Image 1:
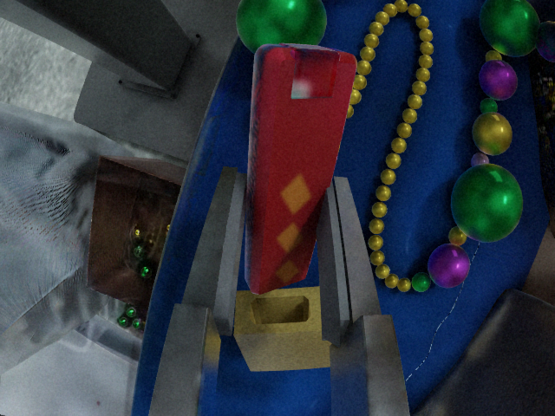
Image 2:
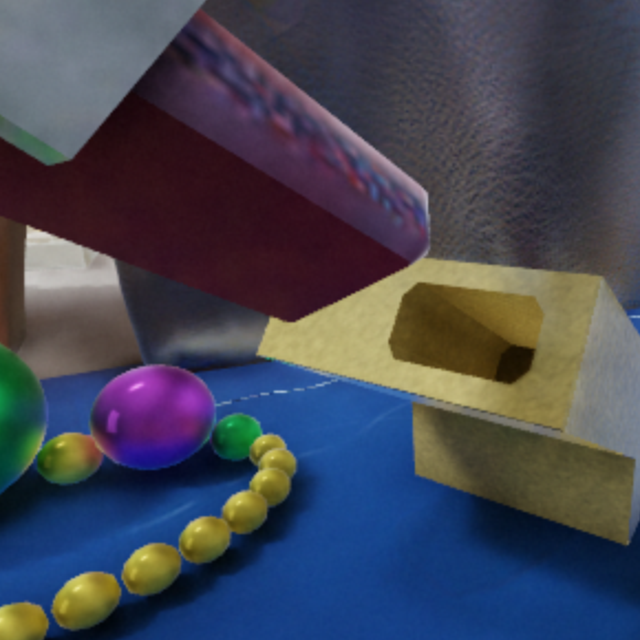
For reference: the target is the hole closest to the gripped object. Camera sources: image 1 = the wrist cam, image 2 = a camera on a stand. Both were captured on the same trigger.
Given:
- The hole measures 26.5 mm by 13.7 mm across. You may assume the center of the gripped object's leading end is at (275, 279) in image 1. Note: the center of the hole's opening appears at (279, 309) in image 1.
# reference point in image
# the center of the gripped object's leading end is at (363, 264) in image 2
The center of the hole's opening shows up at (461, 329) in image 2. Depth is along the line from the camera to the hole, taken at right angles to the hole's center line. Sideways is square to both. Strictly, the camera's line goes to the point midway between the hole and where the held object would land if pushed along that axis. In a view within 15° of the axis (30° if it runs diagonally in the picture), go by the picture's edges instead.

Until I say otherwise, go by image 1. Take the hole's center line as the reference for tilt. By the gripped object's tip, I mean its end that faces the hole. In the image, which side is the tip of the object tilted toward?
Left

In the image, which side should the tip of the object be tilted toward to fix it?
Right

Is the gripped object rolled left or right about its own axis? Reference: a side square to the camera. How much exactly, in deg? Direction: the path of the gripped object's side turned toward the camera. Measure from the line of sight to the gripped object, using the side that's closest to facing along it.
right, 33.1°

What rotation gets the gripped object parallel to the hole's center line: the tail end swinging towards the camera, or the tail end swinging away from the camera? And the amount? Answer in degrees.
away, 1.1°

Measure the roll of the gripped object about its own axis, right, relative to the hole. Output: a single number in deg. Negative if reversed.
+24.8

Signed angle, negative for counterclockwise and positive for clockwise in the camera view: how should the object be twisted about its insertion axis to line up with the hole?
24.8°

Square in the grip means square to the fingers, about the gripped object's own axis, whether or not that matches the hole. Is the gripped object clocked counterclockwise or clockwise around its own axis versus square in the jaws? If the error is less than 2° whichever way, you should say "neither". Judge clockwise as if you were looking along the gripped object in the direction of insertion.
counterclockwise

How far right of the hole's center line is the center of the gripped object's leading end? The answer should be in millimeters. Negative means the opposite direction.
0

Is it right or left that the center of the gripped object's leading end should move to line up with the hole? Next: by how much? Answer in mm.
0 mm

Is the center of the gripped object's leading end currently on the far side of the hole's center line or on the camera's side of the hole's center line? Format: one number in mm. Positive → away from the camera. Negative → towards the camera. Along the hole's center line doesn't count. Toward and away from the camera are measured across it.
-1
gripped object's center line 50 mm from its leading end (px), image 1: (293, 163)
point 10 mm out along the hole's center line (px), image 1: (278, 297)
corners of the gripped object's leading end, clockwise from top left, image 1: (243, 279), (295, 262), (307, 279), (253, 298)
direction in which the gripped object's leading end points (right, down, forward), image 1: [-0.10, 0.77, 0.63]
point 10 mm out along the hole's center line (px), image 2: (426, 308)
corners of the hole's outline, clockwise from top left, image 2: (407, 280), (548, 298), (525, 387), (383, 357)
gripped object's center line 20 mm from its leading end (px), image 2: (181, 164)
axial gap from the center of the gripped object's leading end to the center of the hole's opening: 24 mm
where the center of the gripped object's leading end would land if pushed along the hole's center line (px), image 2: (463, 325)
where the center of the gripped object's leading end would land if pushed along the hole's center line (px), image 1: (279, 310)

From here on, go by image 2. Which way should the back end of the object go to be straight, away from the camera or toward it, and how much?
Toward the camera, 8.9 degrees.
